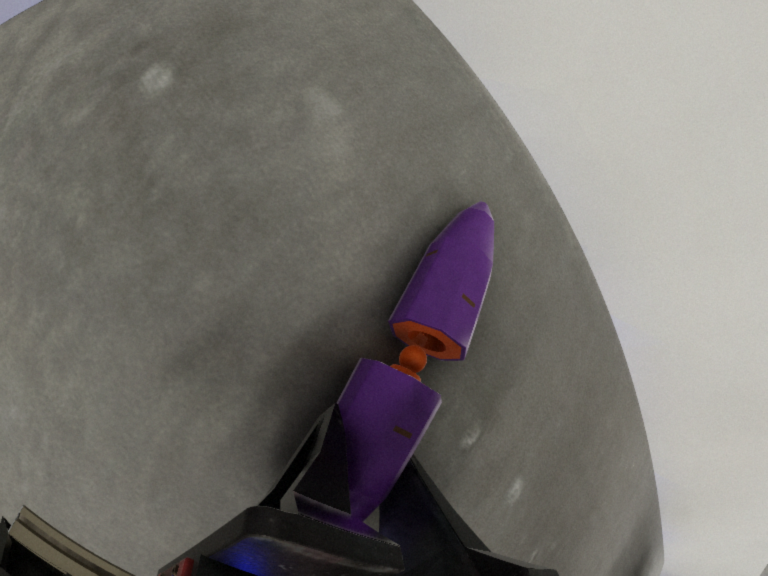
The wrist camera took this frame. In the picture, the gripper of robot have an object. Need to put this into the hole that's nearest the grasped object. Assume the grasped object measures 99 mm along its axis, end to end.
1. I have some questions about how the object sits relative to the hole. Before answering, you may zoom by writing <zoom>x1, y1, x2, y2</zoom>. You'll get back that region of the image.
<zoom>340, 270, 500, 430</zoom>
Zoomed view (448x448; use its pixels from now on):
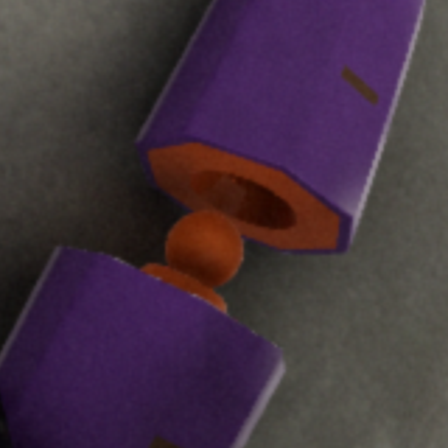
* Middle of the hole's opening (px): (243, 200)
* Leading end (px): (221, 216)
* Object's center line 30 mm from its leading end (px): (122, 404)
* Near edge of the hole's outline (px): (252, 181)
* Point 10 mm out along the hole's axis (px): (216, 258)
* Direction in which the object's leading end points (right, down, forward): [0.47, -0.81, 0.36]
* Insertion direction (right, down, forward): [0.43, -0.80, 0.42]
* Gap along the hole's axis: 5.4 mm
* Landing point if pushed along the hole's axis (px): (236, 184)
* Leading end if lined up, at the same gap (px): (229, 231)
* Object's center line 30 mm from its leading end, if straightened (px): (131, 408)

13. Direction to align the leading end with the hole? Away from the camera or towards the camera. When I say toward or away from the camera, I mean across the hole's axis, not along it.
Away

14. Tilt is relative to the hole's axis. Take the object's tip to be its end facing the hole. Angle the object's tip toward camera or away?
away

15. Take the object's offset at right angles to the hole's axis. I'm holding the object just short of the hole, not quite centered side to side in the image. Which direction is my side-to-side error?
Leftward.
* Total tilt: 4 degrees
